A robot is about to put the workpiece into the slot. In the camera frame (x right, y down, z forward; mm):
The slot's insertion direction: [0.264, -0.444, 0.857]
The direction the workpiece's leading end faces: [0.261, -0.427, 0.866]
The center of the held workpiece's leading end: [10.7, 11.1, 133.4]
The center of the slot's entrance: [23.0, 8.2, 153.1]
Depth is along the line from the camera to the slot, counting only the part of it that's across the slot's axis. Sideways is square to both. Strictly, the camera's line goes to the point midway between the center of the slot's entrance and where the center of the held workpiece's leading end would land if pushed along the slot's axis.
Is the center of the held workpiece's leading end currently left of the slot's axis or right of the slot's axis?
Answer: left
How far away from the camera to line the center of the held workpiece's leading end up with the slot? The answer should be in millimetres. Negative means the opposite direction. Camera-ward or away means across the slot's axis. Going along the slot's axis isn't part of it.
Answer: +4.9
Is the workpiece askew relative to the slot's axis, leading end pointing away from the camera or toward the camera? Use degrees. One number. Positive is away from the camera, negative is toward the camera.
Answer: +1
